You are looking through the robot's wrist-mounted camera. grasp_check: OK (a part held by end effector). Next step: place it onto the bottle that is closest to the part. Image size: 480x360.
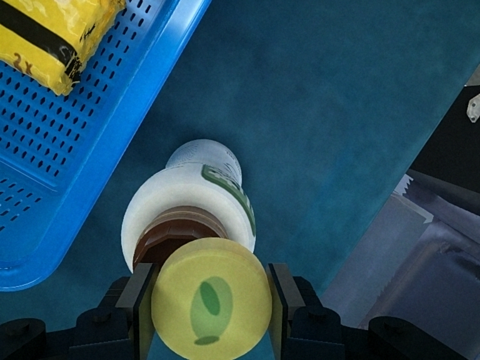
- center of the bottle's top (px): (178, 278)
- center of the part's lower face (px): (212, 289)
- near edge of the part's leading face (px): (220, 236)
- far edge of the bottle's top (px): (173, 321)
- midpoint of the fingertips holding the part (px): (212, 295)
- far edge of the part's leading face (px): (205, 340)
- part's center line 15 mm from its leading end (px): (211, 309)
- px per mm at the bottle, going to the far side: 2.6
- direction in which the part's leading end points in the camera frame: [-0.04, -0.17, 0.98]
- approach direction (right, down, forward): [-0.04, -0.18, 0.98]
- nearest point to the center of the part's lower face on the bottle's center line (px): (177, 282)
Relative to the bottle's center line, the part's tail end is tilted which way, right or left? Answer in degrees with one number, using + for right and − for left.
-0.4
